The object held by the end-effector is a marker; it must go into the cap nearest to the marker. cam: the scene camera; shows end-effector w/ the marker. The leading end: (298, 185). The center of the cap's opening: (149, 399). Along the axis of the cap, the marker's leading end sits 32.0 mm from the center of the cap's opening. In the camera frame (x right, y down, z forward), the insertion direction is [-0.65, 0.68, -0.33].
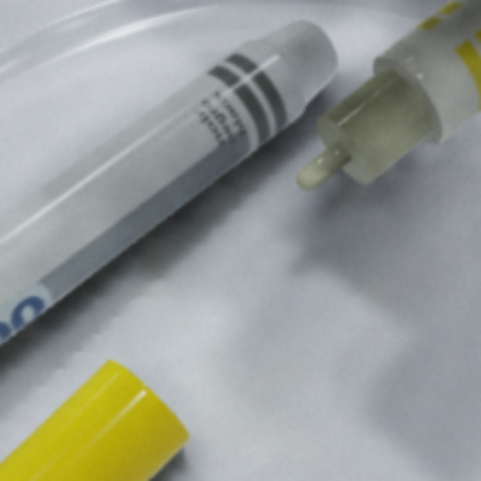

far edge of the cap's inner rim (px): (143, 403)
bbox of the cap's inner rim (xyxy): [110, 360, 189, 437]
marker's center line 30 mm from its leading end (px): (464, 56)
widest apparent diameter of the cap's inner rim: 109 px
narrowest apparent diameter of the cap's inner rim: 14 px
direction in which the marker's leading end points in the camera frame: [-0.73, 0.62, -0.29]
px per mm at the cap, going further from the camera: 1.1
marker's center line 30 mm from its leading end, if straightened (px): (447, 45)
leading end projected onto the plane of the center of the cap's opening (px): (117, 357)
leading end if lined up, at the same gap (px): (321, 233)

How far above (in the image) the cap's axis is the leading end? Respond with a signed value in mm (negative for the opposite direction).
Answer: 6.5

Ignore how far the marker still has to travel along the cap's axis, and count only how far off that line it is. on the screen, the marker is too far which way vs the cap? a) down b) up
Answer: b

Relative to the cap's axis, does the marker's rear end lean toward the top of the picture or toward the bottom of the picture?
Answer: down

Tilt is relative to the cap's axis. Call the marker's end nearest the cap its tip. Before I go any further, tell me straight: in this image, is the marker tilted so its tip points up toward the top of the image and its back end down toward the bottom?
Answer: Yes

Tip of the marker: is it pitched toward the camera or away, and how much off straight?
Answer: Away, 3°

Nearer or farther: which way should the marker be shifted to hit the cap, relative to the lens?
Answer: Farther

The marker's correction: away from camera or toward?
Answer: Away from the camera.
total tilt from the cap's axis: 6 degrees
